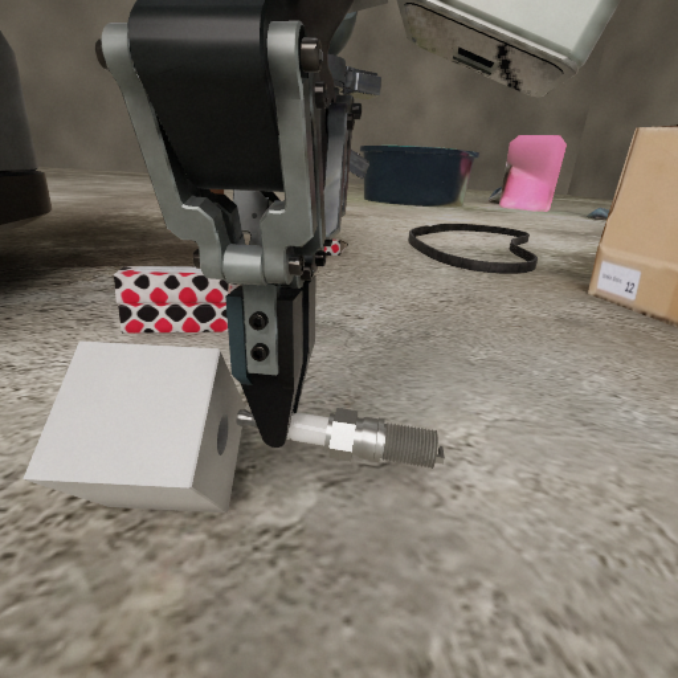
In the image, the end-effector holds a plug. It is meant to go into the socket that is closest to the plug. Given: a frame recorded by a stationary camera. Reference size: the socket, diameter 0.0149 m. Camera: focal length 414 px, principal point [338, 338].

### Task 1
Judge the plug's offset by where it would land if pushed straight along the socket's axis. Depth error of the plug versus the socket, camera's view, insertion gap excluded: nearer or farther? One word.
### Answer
farther

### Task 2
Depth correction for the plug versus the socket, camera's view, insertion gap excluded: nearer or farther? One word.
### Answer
nearer

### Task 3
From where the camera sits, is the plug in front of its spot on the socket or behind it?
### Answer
behind

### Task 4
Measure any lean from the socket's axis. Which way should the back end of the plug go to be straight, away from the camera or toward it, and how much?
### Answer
Away from the camera, 4 degrees.

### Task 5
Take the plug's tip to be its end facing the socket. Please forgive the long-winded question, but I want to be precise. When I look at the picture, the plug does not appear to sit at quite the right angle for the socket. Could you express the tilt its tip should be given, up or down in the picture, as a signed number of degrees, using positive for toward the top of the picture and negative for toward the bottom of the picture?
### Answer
-6°

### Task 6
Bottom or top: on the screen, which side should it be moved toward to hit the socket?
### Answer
bottom

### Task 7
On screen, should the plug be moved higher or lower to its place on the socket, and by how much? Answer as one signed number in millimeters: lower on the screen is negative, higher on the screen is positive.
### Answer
-6 mm

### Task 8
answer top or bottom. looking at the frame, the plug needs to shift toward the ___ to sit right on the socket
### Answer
bottom
